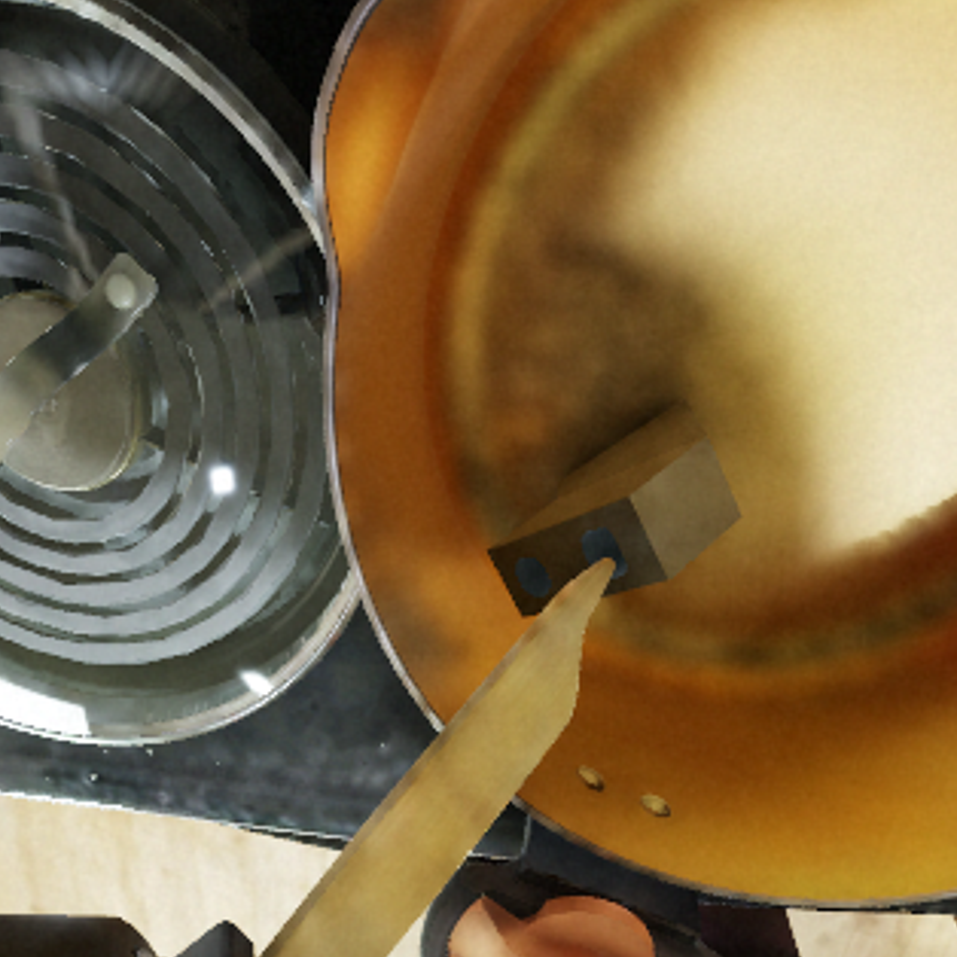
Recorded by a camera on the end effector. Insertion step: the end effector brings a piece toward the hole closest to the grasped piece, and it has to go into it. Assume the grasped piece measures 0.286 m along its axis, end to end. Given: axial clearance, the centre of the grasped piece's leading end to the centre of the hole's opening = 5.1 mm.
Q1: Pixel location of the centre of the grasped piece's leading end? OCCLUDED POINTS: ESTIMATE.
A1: (607, 563)
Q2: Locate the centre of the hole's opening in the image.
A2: (603, 554)
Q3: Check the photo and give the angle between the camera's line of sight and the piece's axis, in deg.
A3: 42
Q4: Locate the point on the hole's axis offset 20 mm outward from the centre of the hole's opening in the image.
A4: (557, 591)
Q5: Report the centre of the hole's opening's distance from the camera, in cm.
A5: 24.6 cm
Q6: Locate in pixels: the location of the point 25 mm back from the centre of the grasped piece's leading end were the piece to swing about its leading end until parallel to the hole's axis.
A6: (547, 612)
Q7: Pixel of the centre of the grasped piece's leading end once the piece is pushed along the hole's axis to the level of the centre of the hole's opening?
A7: (619, 554)
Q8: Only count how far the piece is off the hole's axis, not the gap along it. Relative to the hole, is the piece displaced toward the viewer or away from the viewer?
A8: Toward the viewer
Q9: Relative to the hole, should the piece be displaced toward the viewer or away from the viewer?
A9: Away from the viewer
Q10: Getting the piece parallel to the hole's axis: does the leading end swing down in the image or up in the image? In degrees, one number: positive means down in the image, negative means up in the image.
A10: +8
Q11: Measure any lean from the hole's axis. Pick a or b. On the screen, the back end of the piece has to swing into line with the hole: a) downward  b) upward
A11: b
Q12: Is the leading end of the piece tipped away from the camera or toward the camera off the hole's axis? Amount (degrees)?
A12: 5 degrees away
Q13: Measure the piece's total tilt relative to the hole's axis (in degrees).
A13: 9
